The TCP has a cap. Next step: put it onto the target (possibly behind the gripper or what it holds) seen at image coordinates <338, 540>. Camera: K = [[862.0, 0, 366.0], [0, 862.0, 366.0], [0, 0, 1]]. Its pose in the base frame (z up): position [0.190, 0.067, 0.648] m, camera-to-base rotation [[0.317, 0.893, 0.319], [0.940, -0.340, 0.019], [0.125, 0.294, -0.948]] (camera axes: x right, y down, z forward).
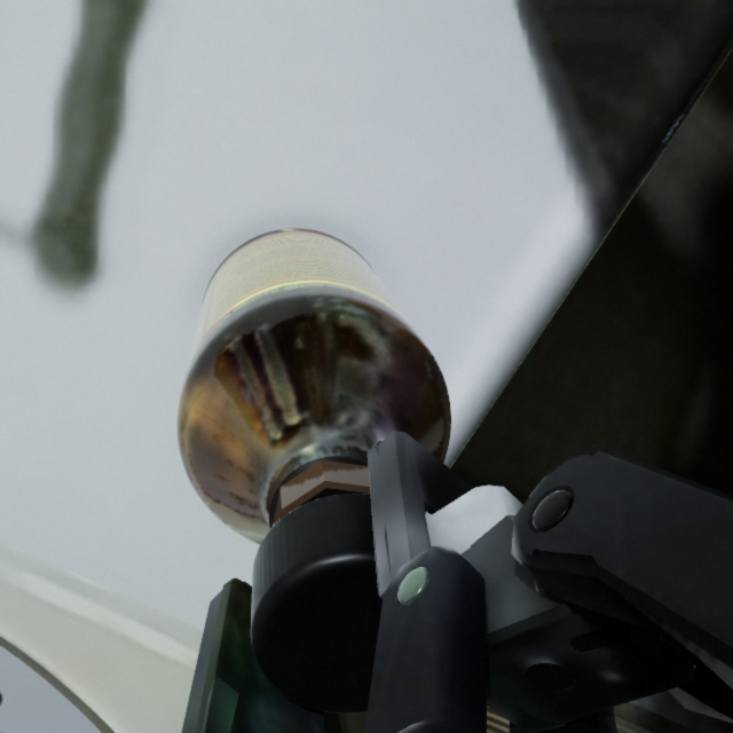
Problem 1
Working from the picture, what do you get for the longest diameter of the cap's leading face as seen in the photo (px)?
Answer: 193

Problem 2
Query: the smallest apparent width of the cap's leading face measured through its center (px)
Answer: 155

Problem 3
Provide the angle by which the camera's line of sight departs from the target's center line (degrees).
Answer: 29

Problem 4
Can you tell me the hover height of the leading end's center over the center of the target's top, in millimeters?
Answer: 25.1

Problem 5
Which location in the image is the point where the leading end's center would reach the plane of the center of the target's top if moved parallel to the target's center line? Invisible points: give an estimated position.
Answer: [335, 504]

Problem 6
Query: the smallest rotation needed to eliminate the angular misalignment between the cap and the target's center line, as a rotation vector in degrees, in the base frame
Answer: [-5, -6, 0]

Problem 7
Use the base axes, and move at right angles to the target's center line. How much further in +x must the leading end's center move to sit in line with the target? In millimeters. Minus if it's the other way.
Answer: 7.4

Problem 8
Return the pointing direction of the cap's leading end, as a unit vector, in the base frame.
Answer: [-0.11, 0.09, -0.99]

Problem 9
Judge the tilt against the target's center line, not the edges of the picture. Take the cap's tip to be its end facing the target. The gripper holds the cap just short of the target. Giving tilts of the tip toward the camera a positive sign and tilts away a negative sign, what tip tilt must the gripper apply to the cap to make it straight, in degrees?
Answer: -7°

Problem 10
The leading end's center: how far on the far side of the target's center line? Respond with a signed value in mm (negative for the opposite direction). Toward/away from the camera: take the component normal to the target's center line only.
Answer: -7.6

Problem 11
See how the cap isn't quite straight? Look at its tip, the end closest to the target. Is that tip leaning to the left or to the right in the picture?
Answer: Right
